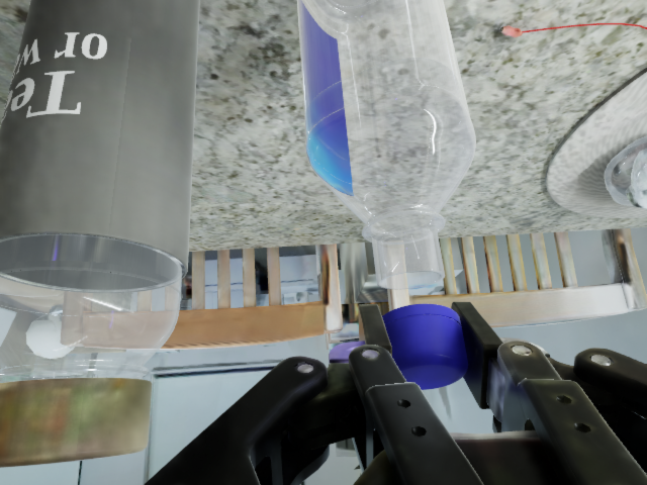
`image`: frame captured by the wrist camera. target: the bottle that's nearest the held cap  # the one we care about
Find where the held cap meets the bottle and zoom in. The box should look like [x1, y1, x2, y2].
[380, 230, 540, 390]
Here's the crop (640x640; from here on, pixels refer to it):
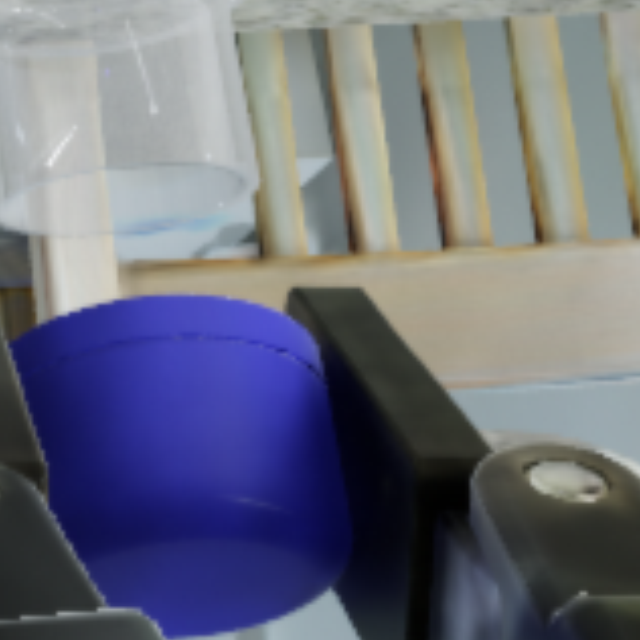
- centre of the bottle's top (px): [122, 200]
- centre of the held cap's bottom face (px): [148, 375]
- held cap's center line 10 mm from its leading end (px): [165, 479]
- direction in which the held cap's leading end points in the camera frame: [-0.01, -0.79, 0.62]
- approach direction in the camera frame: [-0.07, -0.93, 0.36]
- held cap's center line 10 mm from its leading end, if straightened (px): [165, 488]
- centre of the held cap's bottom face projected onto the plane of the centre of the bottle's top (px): [122, 201]

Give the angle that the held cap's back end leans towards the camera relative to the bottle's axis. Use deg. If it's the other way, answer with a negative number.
17.1

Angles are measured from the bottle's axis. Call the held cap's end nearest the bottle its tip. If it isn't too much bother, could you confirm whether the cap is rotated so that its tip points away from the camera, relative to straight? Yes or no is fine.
Yes
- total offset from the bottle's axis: 0.3 mm
